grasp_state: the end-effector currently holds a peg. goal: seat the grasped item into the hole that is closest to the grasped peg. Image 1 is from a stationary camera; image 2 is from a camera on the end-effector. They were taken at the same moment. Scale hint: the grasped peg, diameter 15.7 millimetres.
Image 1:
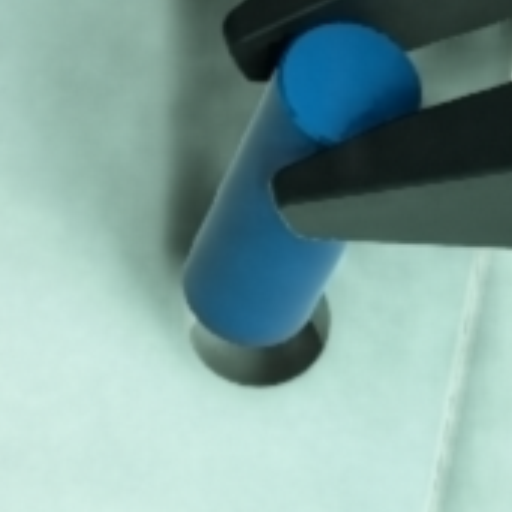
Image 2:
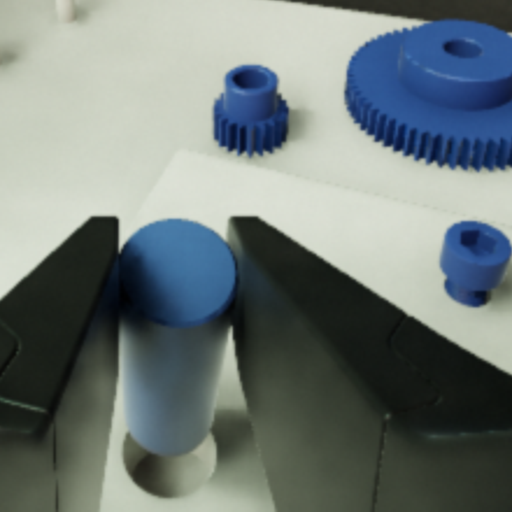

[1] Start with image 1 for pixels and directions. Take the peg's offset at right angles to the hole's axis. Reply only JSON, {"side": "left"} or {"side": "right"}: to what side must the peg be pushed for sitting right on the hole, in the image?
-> {"side": "right"}

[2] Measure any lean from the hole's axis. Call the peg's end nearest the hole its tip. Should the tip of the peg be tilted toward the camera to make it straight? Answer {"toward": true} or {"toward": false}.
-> {"toward": false}

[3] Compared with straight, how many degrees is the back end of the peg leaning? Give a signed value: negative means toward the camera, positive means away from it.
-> +7.2°

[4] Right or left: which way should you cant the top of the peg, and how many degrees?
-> Left, 10.3 degrees
